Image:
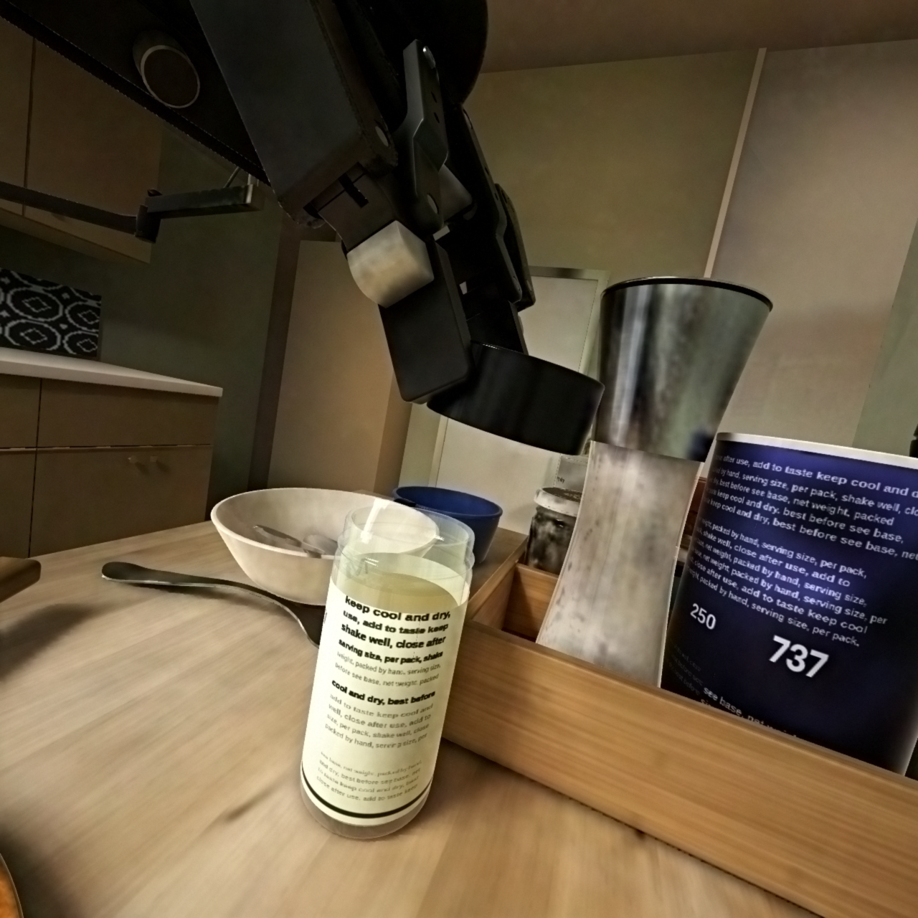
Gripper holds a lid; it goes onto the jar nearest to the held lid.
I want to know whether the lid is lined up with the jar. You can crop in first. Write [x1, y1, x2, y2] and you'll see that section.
[250, 320, 690, 760]
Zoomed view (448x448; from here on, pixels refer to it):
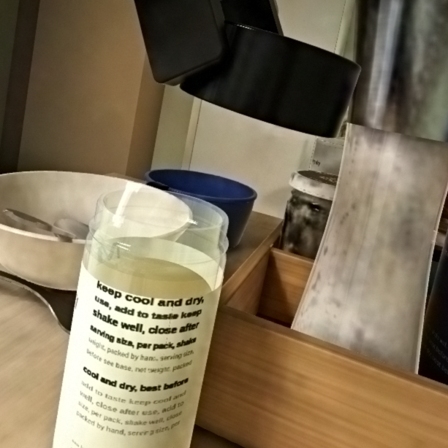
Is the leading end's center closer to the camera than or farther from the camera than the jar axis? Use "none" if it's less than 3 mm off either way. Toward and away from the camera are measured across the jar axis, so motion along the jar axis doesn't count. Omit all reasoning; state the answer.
closer
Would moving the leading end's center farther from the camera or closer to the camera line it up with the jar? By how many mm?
farther, 9 mm
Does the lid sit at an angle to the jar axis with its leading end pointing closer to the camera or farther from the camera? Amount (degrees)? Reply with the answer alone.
farther, 4°
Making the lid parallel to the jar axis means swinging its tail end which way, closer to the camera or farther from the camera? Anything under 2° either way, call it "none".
farther
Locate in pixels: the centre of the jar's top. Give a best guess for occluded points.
(164, 206)
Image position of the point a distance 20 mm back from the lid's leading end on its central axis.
(278, 46)
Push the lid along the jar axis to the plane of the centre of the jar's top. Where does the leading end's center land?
(233, 228)
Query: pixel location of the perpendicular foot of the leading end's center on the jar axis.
(184, 96)
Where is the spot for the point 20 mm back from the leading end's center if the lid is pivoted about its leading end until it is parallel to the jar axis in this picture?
(270, 44)
